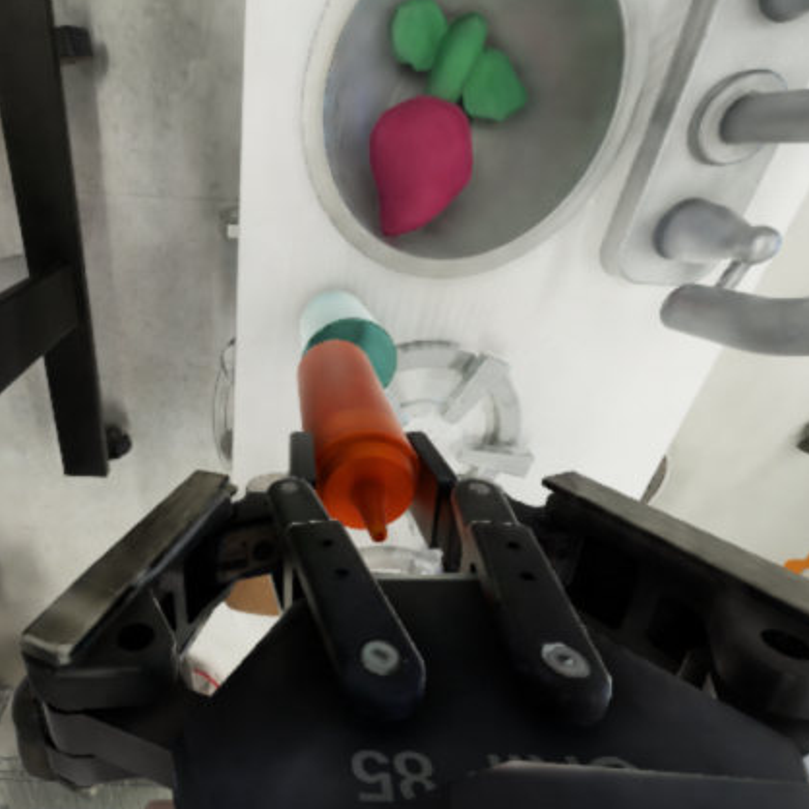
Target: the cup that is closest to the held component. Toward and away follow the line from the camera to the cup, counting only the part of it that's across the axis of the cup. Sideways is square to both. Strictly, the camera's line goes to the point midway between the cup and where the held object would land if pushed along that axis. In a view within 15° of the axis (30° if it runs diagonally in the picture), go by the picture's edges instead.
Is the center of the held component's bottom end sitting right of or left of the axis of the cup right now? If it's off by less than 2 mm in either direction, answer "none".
left

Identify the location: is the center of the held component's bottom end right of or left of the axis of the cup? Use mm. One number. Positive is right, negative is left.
-8

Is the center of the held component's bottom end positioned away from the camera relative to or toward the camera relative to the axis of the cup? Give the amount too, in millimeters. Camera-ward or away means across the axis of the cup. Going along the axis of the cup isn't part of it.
toward, 6 mm

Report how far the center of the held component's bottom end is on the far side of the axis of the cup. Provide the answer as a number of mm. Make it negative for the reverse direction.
-6
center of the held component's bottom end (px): [333, 374]
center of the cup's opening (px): [348, 365]
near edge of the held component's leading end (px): [322, 341]
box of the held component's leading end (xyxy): [296, 338, 370, 407]
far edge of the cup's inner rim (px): [361, 403]
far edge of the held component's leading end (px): [343, 405]
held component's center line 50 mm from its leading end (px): [348, 427]
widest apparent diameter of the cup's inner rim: 93 px
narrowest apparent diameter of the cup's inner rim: 83 px
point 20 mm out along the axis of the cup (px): [355, 382]
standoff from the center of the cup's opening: 18 mm
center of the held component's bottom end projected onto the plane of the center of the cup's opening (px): [329, 359]
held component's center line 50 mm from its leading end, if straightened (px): [349, 428]
